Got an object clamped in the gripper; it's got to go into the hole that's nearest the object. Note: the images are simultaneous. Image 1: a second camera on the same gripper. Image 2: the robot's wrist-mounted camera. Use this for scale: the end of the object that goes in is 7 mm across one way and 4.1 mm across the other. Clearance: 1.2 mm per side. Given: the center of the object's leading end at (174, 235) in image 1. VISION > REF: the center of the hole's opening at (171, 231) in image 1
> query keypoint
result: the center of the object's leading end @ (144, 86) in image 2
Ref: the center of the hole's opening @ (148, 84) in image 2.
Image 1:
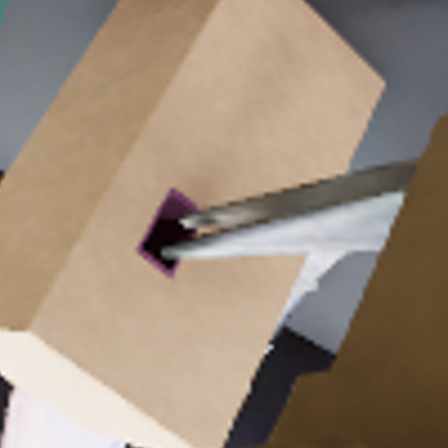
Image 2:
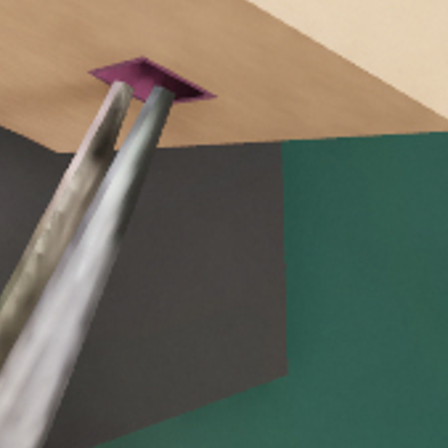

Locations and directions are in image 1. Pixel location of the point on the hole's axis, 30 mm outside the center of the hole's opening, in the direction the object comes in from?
(306, 234)

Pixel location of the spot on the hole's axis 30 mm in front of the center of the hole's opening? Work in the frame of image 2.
(19, 412)

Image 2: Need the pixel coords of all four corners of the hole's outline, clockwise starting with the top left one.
(93, 73), (144, 61), (207, 95), (151, 103)

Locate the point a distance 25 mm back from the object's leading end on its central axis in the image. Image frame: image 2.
(25, 350)

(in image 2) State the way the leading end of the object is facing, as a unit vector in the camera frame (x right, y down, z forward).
[0.41, -0.91, 0.02]

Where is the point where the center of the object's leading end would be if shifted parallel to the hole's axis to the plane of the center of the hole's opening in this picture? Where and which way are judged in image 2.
(146, 81)

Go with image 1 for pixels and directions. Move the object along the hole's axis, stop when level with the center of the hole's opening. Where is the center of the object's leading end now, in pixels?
(172, 235)

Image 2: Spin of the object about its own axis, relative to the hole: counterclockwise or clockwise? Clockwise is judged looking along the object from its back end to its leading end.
Clockwise

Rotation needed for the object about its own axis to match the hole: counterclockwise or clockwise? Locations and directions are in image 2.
Counterclockwise

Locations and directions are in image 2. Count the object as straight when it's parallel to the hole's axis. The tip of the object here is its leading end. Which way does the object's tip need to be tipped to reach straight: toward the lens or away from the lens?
Away from the lens, by 6°.

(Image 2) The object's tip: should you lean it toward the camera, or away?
away

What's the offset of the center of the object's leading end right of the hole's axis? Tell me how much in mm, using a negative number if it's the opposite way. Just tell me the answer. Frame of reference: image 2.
0
